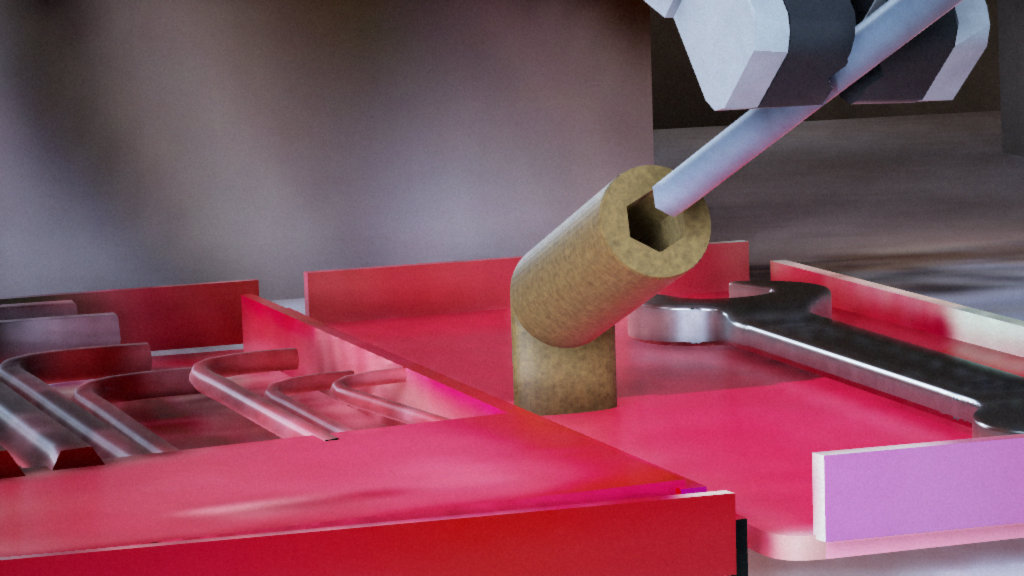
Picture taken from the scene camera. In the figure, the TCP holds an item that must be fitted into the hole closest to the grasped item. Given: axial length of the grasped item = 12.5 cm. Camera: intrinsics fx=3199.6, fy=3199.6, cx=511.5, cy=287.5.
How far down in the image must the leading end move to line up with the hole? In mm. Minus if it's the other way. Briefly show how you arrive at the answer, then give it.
Leading end at x=670, y=197, hole at x=656, y=220
Gap along the axis ≈ 6.1 mm
Pushed straight in, it lands at x=656, y=208
Its miss has a component of 12.4 px up in the image
Scale that way ≈ 6.59 px/mm
Offset = 12.4 / 6.59 = 1.9 mm
Answer: 1.9

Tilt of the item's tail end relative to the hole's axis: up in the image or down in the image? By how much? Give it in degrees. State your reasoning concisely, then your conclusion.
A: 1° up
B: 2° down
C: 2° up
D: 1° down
Leading end at x=670, y=197
50 mm back along its center line: x=824, y=79
If it were straight, that would be at x=804, y=90
The difference has a component of 13.5 px up in the image
At about 7.31 px/mm, that's 13.5 / 7.31 = 1.8 mm
Its tail end leans asin(1.8 / 50) = 2° that way, so its leading end points down in the image
Answer: C

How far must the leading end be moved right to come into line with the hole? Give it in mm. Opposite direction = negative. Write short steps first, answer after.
Leading end at x=670, y=197, hole at x=656, y=220
Gap along the axis ≈ 6.1 mm
Pushed straight in, it lands at x=656, y=208
Its miss has a component of 0.1 px left
Scale that way ≈ 6.49 px/mm
Offset = 0.1 / 6.49 = 0.0 mm
Answer: 0.0

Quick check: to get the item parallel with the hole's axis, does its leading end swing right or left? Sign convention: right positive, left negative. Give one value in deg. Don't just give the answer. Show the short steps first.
Leading end at x=670, y=197
50 mm back along its center line: x=824, y=79
If it were straight, that would be at x=804, y=90
The difference has a component of 21.2 px right
At about 7.18 px/mm, that's 21.2 / 7.18 = 3.0 mm
Its tail end leans asin(3.0 / 50) = 3° that way, so its leading end points left
Answer: 3
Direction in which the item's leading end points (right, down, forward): [-0.36, 0.28, 0.89]
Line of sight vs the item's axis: 30°
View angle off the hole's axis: 26°
